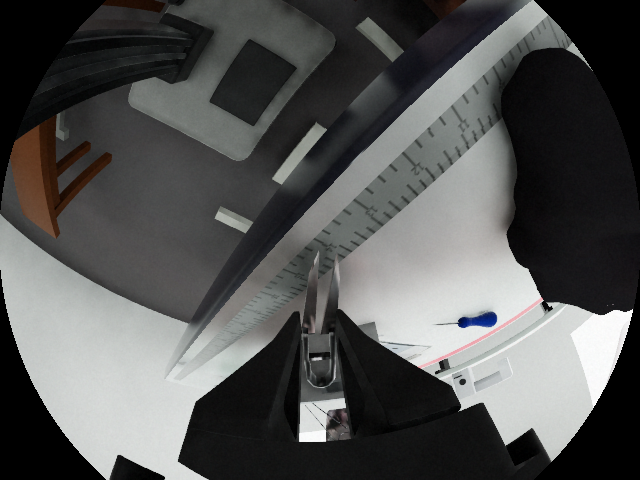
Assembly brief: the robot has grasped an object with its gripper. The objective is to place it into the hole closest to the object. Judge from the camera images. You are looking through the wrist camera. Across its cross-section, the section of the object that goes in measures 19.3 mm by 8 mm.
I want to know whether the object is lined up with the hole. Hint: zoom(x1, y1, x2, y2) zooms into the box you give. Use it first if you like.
zoom(230, 300, 370, 440)
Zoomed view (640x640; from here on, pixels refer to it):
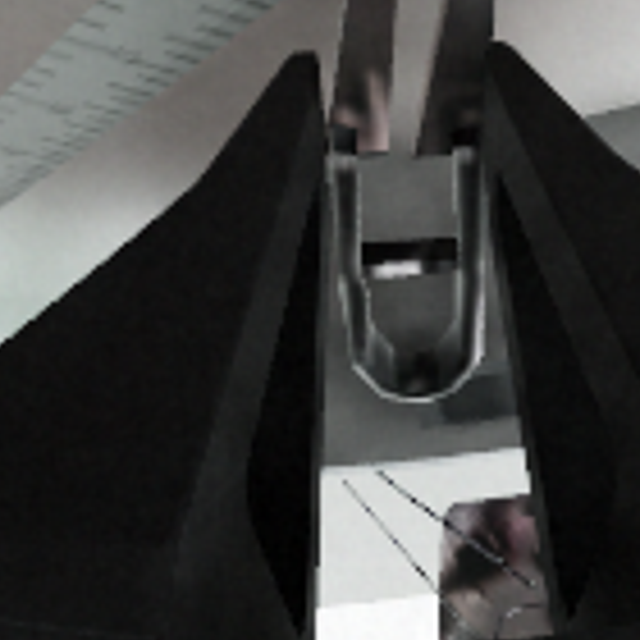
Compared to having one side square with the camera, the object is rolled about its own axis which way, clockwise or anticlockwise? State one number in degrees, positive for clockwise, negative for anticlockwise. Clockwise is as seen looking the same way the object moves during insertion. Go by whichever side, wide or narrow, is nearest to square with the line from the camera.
-3
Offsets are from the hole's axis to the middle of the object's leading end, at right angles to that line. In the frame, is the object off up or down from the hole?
up
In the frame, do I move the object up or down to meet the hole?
down
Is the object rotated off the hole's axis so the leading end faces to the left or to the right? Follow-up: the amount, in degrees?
left, 14°
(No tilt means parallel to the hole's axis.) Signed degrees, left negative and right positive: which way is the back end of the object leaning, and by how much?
+14°
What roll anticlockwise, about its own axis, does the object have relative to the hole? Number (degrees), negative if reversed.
1
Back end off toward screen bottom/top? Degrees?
Toward screen top, 21°
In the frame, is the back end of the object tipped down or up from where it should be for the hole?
up
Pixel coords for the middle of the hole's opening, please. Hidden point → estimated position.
[480, 392]
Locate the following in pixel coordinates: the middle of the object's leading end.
[415, 381]
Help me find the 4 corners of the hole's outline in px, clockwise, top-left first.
[414, 372], [540, 353], [549, 411], [420, 429]
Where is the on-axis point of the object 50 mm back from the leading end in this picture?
[415, 208]
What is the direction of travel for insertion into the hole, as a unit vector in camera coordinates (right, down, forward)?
[0.26, 0.66, 0.70]
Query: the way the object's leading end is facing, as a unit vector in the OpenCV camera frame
[0.00, 0.90, 0.43]
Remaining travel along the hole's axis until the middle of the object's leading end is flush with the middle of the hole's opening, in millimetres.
Hard to tell when looking along the axis: roughly 1 to 20 mm. A look from the side would help.
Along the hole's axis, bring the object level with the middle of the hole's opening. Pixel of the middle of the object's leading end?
[422, 384]
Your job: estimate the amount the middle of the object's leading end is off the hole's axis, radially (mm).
9.9 mm
